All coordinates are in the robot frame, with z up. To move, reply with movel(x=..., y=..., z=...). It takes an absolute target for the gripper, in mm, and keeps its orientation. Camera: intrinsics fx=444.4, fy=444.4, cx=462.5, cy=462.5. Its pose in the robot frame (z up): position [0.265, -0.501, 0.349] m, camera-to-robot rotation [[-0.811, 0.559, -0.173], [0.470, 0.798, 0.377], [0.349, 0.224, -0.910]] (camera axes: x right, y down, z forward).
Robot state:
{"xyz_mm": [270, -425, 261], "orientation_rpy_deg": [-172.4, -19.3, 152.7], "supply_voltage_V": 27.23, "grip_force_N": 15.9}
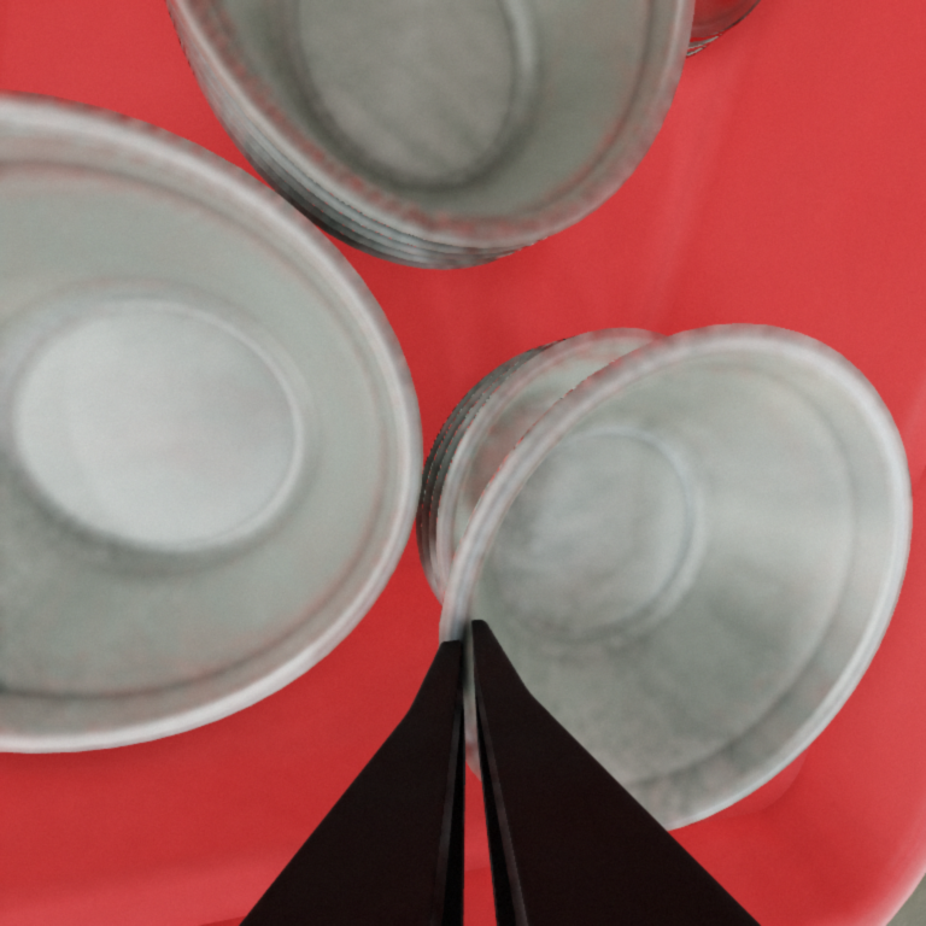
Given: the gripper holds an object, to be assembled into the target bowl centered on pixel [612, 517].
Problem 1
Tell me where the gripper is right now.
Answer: [270, -425, 261]
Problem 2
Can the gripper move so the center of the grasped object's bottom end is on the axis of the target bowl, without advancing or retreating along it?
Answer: movel(x=258, y=-422, z=261)
